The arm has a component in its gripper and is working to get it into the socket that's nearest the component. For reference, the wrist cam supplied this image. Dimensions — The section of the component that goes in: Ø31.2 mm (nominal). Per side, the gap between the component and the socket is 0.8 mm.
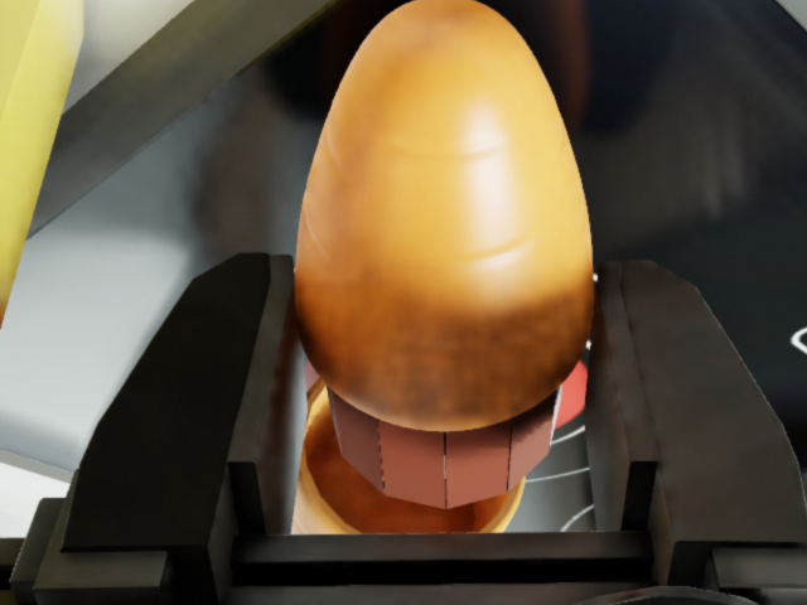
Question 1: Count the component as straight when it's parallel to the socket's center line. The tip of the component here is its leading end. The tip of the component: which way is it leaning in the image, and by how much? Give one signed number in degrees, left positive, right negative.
-13°
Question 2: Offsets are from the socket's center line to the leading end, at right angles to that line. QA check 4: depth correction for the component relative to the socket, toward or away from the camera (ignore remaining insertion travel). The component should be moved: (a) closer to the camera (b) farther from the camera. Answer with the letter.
b
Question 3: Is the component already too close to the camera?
Yes
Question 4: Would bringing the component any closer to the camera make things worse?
Yes
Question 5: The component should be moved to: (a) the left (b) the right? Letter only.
a
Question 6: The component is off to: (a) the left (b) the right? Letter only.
b
